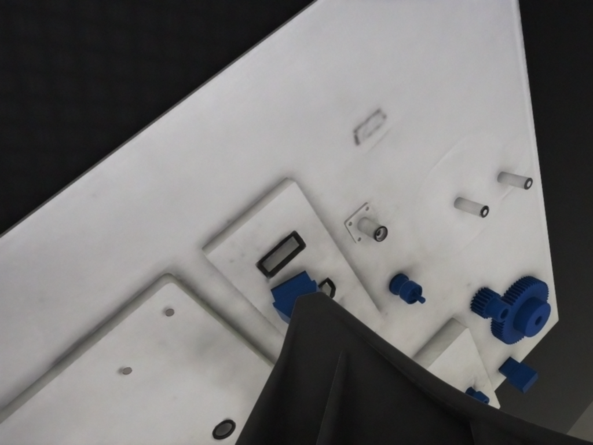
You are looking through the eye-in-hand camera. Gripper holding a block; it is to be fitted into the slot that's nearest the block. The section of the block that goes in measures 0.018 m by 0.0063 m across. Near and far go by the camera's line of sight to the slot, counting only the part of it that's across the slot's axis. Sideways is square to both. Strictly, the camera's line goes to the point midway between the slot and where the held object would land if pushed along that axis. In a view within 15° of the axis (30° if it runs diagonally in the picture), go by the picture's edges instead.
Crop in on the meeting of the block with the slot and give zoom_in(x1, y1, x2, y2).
zoom_in(220, 190, 340, 310)
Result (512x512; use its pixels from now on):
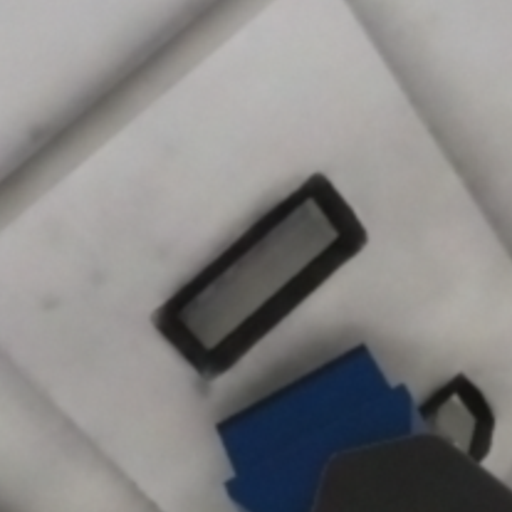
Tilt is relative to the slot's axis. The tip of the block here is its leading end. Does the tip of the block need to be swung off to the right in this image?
No.
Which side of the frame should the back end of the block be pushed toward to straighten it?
Right
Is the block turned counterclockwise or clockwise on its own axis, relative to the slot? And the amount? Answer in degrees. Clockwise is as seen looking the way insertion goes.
clockwise, 8°
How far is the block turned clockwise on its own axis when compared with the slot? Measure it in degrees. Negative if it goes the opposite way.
+8
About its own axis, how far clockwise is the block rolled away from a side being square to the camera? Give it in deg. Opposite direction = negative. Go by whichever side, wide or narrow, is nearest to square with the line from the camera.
-2
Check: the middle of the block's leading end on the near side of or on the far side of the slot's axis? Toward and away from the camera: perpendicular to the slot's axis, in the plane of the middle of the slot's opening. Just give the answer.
far side
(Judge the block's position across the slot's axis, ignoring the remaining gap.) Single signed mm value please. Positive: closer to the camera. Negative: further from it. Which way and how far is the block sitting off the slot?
-10.3
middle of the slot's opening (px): [261, 275]
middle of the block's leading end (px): [300, 403]
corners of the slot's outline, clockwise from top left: [175, 314], [310, 195], [343, 238], [211, 355]
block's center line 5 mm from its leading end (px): [315, 431]
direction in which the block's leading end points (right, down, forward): [-0.31, -0.44, 0.84]
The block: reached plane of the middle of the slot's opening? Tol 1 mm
no
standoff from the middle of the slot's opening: 7.5 mm
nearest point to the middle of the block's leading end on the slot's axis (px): [291, 305]
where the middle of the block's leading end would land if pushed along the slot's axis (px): [270, 371]
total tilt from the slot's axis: 11°
